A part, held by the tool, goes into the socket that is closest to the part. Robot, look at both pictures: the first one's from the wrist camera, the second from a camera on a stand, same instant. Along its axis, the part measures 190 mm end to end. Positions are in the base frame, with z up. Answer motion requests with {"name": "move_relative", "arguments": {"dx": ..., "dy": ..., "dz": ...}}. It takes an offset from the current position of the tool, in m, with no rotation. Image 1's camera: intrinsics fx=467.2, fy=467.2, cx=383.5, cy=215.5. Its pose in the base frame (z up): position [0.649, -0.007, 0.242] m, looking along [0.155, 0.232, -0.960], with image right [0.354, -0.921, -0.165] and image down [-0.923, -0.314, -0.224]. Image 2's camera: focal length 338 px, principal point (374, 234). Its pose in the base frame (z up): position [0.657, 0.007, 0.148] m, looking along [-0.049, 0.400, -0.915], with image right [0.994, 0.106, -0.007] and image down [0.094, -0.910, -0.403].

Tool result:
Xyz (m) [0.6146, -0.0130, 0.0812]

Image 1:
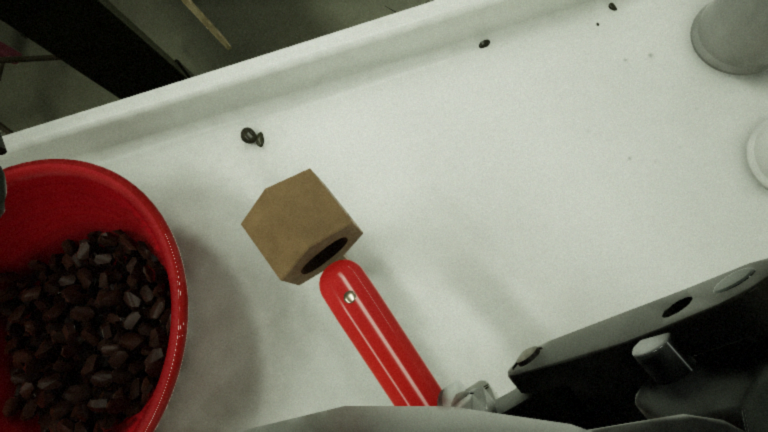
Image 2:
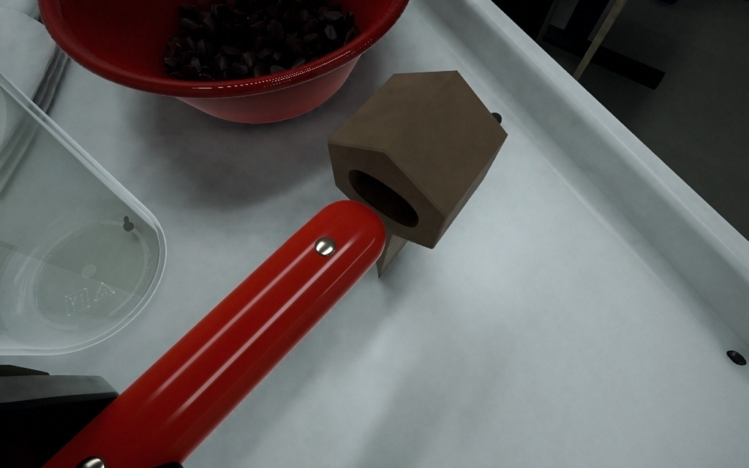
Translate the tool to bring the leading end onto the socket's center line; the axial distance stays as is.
{"name": "move_relative", "arguments": {"dx": 0.0003, "dy": -0.0002, "dz": 0.0016}}
